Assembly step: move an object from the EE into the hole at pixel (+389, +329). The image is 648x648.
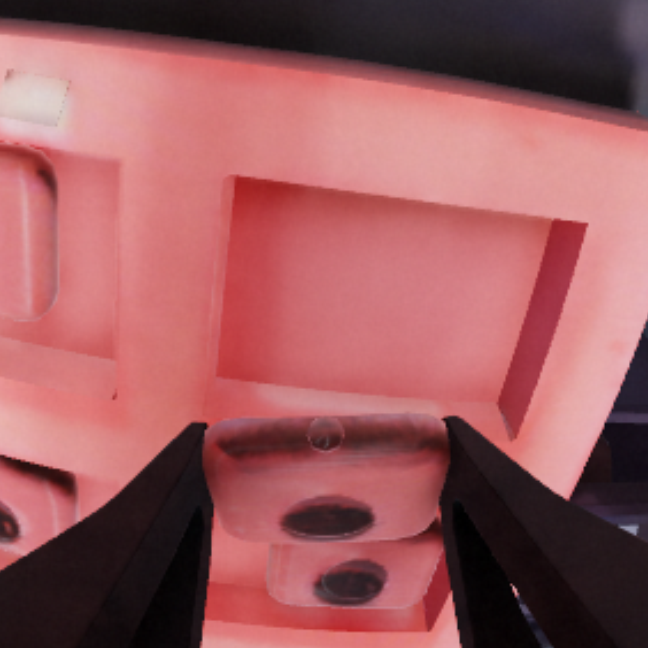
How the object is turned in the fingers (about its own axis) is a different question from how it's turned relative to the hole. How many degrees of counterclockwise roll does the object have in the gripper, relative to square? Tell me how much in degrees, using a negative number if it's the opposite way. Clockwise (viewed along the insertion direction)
1
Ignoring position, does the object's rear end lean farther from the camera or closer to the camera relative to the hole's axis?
farther
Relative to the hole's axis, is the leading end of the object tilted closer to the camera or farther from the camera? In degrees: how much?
16 degrees closer
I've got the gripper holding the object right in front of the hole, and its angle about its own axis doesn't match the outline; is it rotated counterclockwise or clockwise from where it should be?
It's rotated 10° counterclockwise from where it should be.
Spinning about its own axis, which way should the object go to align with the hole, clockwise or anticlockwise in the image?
It should go clockwise.
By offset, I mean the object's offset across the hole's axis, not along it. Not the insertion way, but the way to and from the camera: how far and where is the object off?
23.3 mm too far from the camera
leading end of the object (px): (325, 466)
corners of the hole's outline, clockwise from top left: (222, 172), (589, 220), (515, 443), (201, 417)
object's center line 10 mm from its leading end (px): (327, 514)
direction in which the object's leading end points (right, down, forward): [-0.01, -0.54, 0.84]
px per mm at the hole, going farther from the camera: 4.9
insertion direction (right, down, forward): [-0.01, -0.29, 0.96]
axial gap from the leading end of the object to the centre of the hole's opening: 7.5 mm
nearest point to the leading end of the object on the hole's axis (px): (394, 352)
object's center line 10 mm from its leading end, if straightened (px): (327, 505)
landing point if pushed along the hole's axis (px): (324, 440)
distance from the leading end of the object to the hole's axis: 27.1 mm
